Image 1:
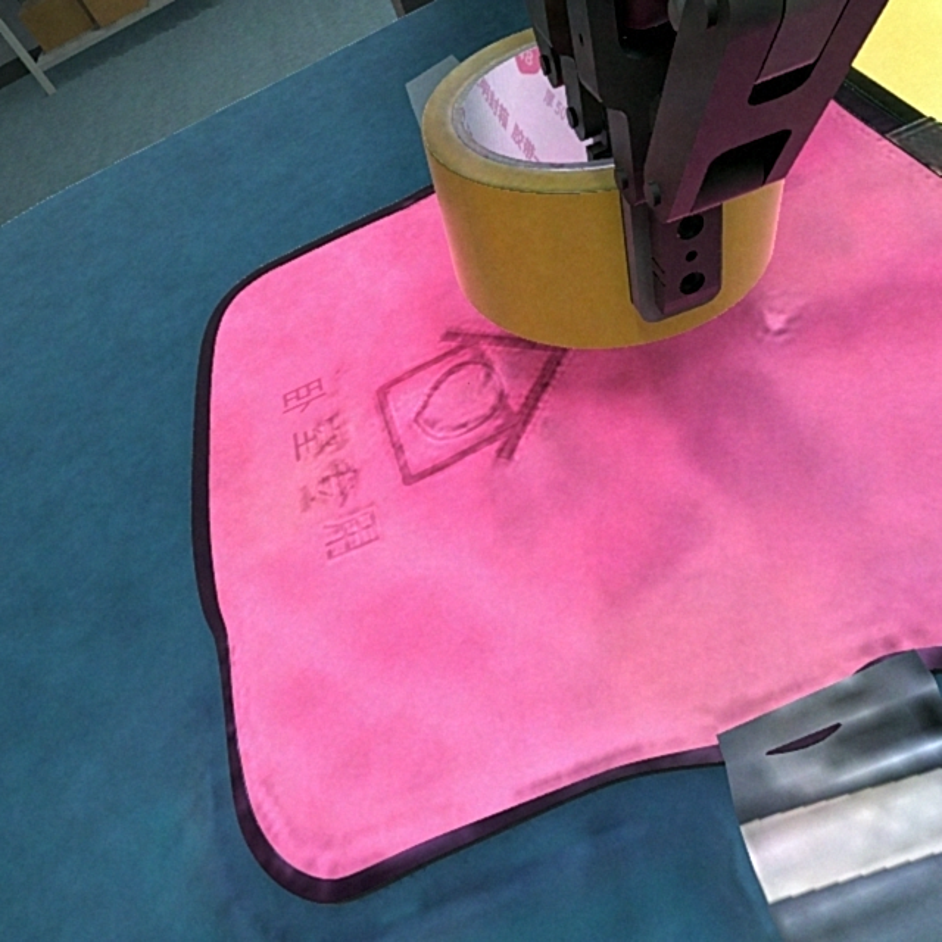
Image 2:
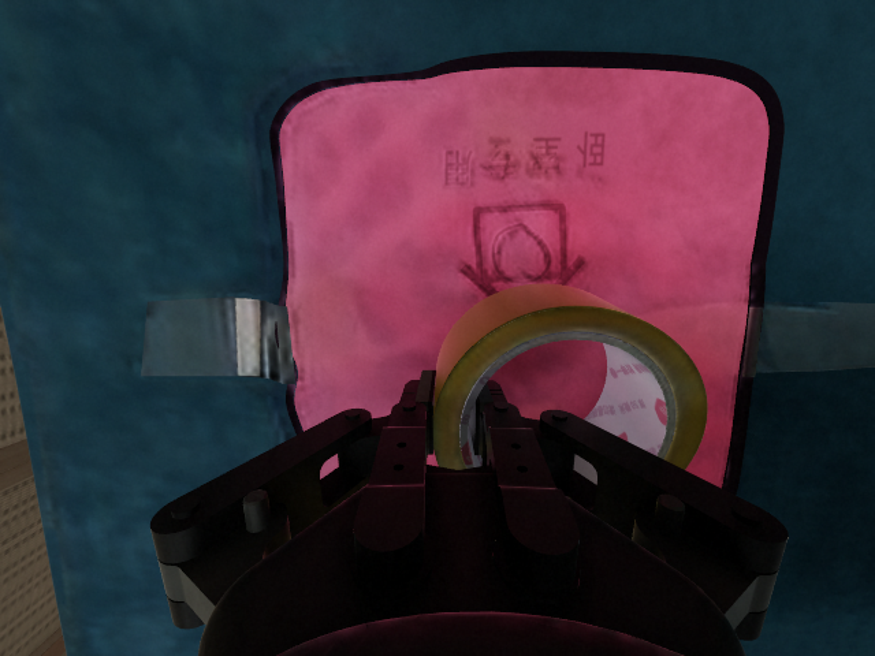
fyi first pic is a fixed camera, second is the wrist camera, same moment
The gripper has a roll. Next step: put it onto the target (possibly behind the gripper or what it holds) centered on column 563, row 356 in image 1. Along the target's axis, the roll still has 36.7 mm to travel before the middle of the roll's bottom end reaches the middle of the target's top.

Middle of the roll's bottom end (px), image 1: [603, 241]
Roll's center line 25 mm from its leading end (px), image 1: [598, 169]
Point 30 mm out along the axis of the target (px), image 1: [541, 293]
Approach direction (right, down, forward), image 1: [0.33, 0.58, 0.74]
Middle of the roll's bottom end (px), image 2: [534, 376]
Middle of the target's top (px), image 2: [516, 321]
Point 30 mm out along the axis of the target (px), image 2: [528, 328]
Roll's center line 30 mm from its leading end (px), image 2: [552, 405]
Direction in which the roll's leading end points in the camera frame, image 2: [0.02, -0.29, 0.96]
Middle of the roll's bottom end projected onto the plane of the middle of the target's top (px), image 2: [518, 359]
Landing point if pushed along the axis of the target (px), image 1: [624, 324]
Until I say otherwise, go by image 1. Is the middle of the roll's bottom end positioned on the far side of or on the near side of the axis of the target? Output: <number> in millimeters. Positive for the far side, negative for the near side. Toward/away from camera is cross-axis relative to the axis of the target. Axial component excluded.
6.0
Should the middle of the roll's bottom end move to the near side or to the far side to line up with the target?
Near side
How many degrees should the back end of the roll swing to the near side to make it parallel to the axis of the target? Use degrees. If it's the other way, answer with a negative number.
1
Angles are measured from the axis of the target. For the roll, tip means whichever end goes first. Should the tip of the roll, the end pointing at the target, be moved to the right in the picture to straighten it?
Yes
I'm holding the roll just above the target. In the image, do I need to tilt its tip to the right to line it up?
Yes
